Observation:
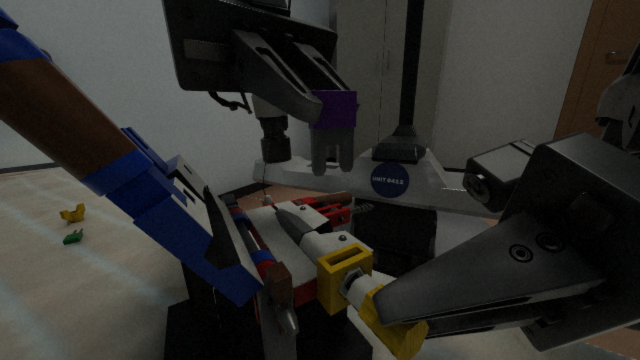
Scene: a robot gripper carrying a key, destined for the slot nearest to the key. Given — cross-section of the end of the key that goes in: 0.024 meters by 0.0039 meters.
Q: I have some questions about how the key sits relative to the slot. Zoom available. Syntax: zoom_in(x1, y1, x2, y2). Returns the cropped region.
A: zoom_in(230, 50, 510, 330)
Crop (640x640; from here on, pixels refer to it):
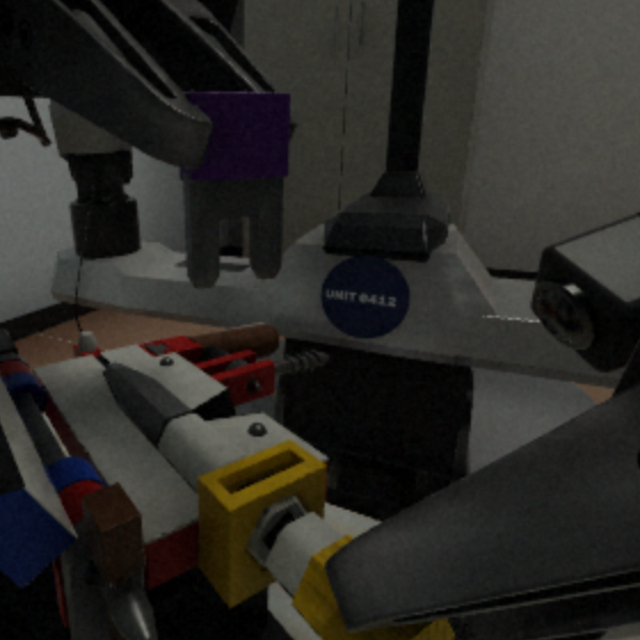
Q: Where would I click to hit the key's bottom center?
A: (235, 282)
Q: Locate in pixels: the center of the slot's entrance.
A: (262, 470)
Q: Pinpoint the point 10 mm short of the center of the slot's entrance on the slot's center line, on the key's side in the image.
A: (262, 437)
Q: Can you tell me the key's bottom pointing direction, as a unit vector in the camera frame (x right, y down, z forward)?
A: [0.03, 0.96, 0.29]
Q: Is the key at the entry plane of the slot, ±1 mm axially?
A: no
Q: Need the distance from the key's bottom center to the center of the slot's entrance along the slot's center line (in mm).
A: 50.5
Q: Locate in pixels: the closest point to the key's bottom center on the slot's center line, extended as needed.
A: (265, 286)
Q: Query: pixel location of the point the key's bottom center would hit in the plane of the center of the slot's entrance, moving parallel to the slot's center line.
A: (236, 461)
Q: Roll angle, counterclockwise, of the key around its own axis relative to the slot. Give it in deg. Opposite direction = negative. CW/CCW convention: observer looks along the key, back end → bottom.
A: -8.1
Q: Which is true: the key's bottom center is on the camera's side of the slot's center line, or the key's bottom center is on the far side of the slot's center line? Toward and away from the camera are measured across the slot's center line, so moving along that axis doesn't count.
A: far side
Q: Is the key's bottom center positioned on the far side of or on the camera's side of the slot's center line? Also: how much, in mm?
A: 3.1 mm to the far side
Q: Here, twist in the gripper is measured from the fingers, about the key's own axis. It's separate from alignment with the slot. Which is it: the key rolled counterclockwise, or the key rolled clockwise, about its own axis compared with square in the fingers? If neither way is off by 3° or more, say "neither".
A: clockwise
